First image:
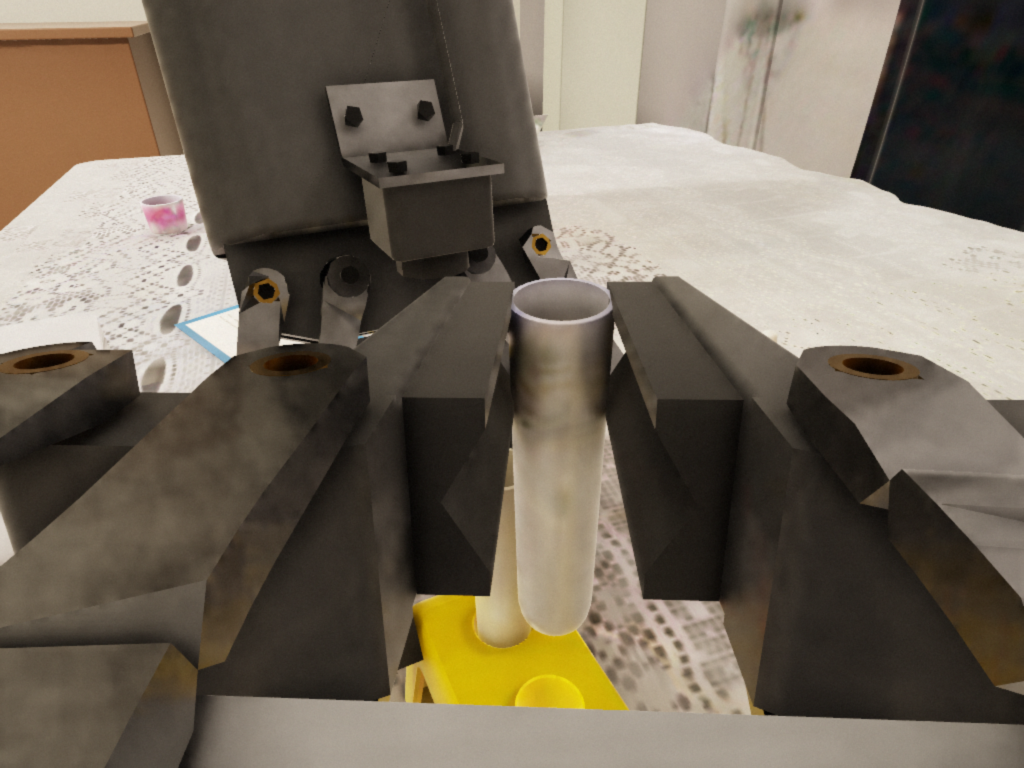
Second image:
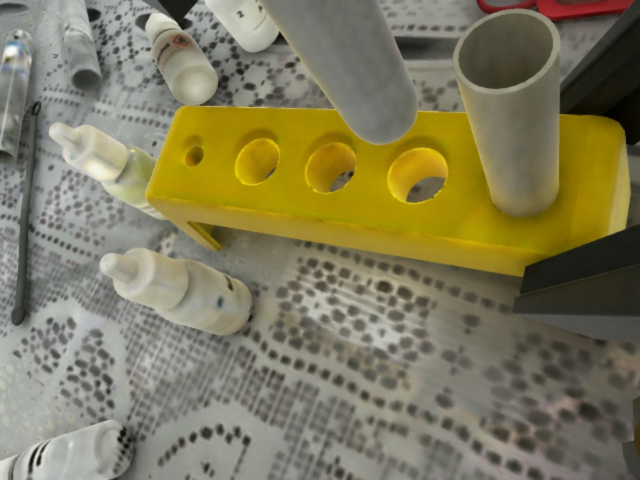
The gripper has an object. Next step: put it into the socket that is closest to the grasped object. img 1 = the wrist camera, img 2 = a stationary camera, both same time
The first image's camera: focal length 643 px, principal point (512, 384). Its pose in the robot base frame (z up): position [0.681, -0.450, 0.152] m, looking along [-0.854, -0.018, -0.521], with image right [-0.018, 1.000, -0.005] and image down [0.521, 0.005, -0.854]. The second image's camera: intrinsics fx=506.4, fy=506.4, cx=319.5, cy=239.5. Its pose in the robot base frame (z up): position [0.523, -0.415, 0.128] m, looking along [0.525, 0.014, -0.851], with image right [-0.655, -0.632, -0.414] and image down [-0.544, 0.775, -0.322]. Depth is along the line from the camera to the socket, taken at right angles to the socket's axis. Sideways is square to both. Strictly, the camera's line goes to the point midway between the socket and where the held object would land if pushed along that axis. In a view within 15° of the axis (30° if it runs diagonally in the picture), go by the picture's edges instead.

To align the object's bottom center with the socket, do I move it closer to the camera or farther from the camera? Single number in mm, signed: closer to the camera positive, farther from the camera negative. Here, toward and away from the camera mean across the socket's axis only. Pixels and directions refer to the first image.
2
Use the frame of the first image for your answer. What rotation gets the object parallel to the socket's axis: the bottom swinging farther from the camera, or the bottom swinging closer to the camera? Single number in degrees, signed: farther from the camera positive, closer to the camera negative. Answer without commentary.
-1
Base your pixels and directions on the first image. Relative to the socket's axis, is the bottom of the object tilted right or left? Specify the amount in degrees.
right, 1 deg
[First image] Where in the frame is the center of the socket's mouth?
(549, 706)
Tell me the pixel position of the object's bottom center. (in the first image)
(554, 614)
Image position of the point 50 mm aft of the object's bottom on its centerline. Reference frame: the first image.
(558, 432)
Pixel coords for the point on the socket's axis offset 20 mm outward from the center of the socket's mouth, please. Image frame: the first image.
(552, 653)
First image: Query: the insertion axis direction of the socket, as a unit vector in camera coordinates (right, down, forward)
[0.01, 0.85, 0.52]
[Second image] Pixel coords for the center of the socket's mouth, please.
(416, 175)
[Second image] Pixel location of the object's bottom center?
(389, 121)
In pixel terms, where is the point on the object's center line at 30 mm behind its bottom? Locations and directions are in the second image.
(335, 26)
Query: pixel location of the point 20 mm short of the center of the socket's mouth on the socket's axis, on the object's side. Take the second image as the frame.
(395, 139)
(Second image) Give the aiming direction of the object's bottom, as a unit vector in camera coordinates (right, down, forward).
[0.42, 0.35, 0.84]
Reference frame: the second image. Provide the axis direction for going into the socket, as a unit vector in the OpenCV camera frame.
[0.41, 0.32, 0.85]
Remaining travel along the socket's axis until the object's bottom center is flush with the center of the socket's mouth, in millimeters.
31 mm
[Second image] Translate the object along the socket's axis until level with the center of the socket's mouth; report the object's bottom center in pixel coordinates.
(422, 180)
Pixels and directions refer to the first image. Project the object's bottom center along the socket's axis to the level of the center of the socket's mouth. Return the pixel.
(550, 697)
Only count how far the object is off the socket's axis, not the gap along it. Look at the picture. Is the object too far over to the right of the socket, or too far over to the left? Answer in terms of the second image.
right
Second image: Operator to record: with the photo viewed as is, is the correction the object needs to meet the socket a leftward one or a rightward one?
Leftward
